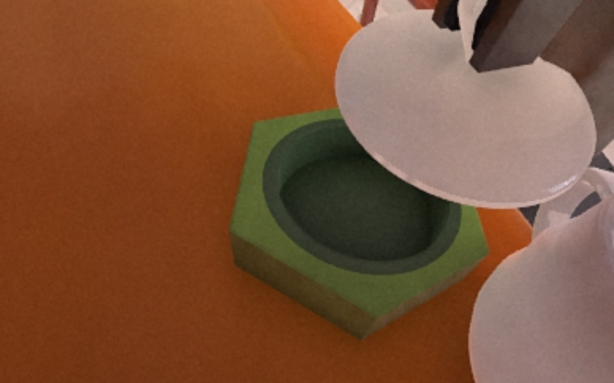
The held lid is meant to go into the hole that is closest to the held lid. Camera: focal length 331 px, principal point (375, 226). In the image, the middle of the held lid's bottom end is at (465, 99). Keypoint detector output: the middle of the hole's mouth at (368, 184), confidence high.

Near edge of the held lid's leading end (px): (432, 197)
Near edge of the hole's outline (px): (334, 251)
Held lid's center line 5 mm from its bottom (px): (472, 84)
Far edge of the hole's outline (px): (392, 136)

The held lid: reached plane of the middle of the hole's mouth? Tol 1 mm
No
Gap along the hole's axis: 55.7 mm
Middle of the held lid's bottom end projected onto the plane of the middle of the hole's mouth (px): (403, 214)

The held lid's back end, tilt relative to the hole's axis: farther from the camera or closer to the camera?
Closer

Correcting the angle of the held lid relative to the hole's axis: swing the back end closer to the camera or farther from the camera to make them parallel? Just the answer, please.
Farther

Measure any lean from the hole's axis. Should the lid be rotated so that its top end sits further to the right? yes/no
yes

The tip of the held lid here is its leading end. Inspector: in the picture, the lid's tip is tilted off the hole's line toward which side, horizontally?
Right

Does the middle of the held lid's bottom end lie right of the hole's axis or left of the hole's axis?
Right

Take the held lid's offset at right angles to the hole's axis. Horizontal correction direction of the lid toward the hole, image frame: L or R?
L

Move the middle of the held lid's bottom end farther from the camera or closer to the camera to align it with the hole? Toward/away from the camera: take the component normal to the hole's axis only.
Farther
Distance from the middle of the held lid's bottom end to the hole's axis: 20.5 mm
